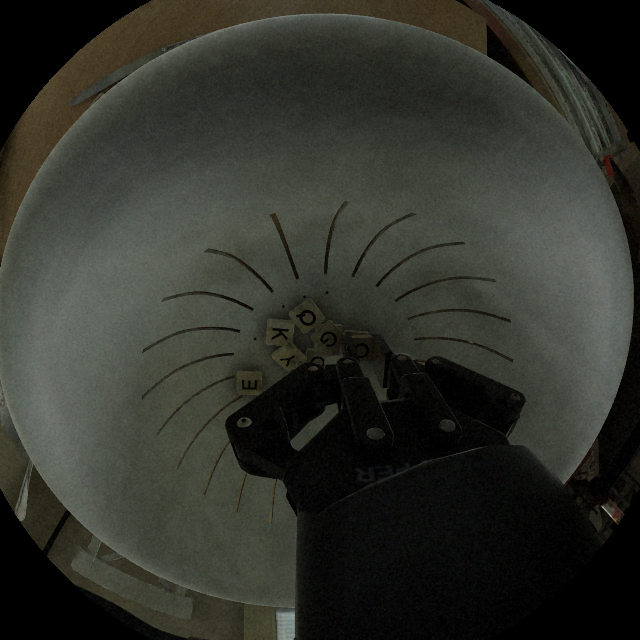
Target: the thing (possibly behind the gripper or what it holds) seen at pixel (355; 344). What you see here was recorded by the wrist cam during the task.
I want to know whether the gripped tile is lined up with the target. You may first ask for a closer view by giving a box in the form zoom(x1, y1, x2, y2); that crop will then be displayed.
zoom(300, 280, 400, 380)
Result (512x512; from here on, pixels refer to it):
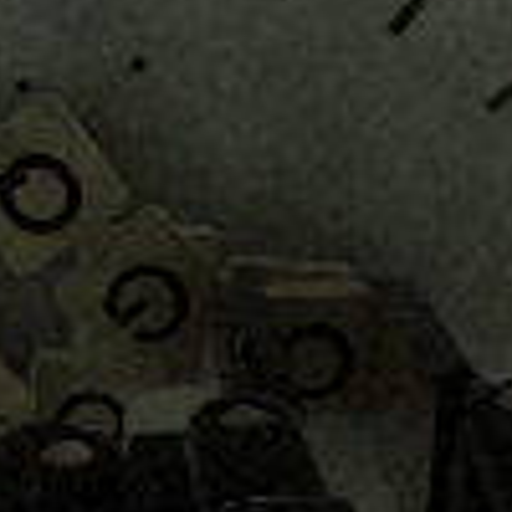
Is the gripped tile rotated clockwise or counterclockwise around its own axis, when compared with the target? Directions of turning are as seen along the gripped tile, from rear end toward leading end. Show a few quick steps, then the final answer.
Across its leading end, its midline runs from (239,347) to (373,342)
Matched to the target, that would run from (240,338) to (371,350)
So it's rolled about 8° counterclockwise
So: counterclockwise
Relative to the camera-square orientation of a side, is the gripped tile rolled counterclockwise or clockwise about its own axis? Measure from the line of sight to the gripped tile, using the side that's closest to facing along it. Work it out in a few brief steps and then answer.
Across its leading end, its midline runs from (239,347) to (373,342)
Square to the camera, that would run from (243,369) to (370,319)
So it's rolled about 22° clockwise
So: clockwise
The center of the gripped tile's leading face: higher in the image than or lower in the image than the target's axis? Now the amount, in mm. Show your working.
Leading end at (306,344), target at (285,331)
Gap along the axis ≈ 6.9 mm
Pushed straight on, it lands at (294,325)
Its miss has a component of 4.8 px up in the image
Scale that way ≈ 6.48 px/mm
Offset = 4.8 / 6.48 = 0.7 mm
So: higher, 0.7 mm
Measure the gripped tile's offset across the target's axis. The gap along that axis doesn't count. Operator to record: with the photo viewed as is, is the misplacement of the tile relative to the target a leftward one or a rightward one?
Rightward
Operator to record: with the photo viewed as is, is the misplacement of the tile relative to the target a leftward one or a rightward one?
Rightward
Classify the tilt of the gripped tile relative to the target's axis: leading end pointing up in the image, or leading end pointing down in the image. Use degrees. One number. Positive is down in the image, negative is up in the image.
-2
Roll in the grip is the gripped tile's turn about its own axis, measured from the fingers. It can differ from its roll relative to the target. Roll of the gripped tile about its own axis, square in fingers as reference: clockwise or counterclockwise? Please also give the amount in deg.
counterclockwise, 1°
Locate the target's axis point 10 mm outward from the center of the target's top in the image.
(302,359)
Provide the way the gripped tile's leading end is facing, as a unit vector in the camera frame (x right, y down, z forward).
[-0.02, -0.33, 0.94]
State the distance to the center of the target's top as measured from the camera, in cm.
18.3 cm
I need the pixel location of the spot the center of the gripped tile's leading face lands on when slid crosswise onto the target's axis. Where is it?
(296,350)
